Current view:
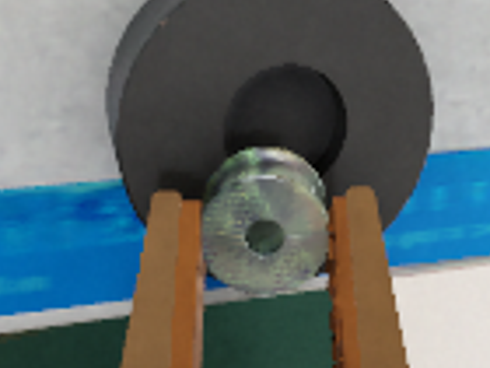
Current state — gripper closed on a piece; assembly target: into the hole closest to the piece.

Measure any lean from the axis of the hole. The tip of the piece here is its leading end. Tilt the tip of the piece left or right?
Left
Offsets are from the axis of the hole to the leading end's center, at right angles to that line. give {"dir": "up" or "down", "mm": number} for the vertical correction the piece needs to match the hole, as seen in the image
{"dir": "up", "mm": 7.3}
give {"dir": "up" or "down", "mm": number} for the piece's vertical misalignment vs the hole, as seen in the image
{"dir": "down", "mm": 7.3}
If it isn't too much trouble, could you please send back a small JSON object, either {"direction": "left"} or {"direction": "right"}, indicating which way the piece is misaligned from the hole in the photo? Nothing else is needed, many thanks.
{"direction": "left"}
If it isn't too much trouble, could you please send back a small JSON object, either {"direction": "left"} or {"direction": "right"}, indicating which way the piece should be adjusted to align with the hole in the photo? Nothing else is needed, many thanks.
{"direction": "right"}
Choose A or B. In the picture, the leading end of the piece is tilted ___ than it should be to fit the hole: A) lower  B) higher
B
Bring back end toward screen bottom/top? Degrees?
Toward screen top, 7°
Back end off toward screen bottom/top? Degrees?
Toward screen bottom, 7°
